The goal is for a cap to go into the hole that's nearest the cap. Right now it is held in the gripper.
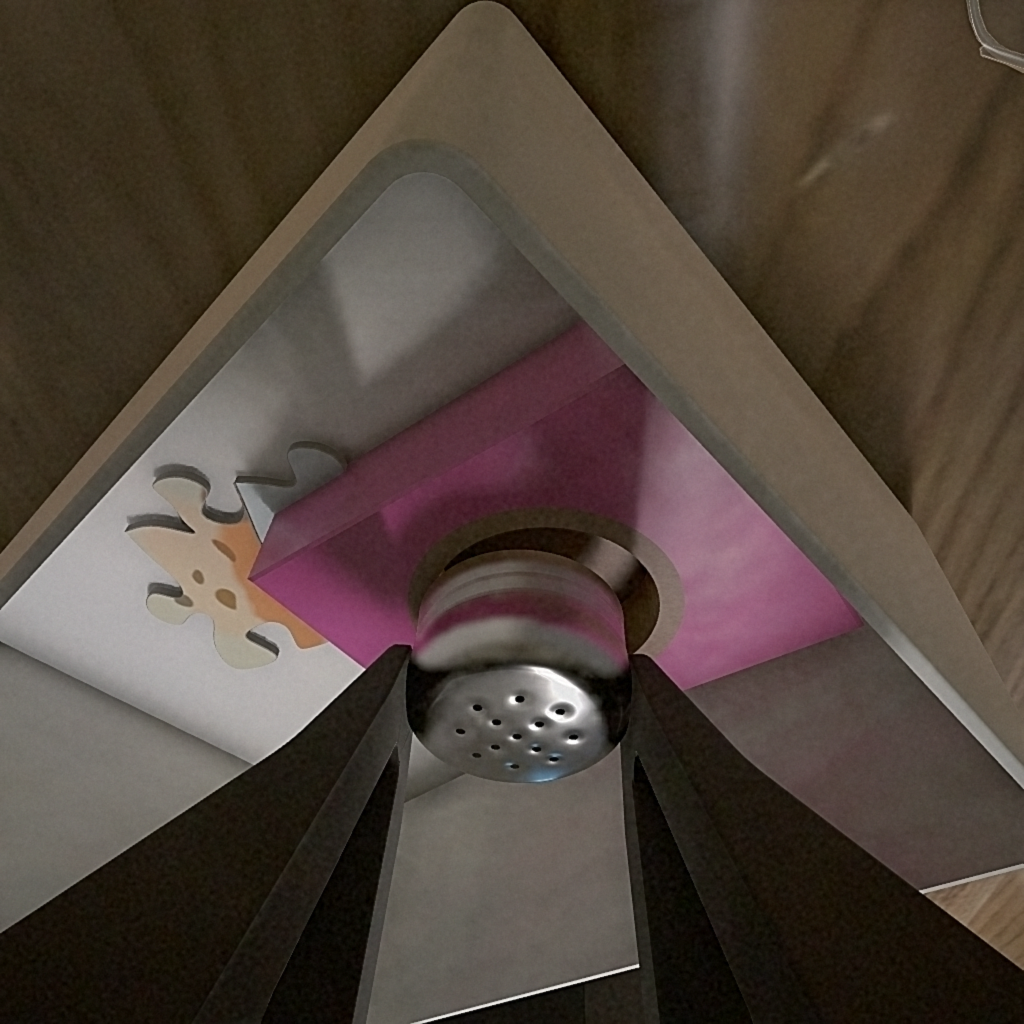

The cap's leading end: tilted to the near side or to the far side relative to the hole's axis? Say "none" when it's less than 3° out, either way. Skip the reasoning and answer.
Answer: none
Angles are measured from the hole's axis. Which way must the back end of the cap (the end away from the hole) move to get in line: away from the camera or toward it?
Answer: Away from the camera
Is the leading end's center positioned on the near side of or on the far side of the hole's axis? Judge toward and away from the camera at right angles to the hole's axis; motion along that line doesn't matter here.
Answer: far side
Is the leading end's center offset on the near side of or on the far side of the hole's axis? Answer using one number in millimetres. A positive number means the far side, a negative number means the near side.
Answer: 2
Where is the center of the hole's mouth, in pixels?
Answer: (545, 611)
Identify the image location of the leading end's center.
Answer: (520, 625)
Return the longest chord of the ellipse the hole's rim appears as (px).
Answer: 228
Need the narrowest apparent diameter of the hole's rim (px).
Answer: 152
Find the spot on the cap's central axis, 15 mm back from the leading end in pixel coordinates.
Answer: (518, 700)
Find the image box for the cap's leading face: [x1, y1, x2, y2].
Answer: [419, 548, 623, 689]
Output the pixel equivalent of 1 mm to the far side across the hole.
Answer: 4.1
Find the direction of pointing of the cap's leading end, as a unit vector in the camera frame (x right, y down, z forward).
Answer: [0.03, -0.62, 0.78]
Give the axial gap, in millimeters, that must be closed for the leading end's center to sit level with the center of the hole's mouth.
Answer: 1 mm
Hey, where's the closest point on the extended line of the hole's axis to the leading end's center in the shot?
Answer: (544, 618)
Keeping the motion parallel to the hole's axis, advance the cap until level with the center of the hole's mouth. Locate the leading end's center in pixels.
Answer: (521, 618)
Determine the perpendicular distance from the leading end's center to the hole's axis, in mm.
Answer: 4
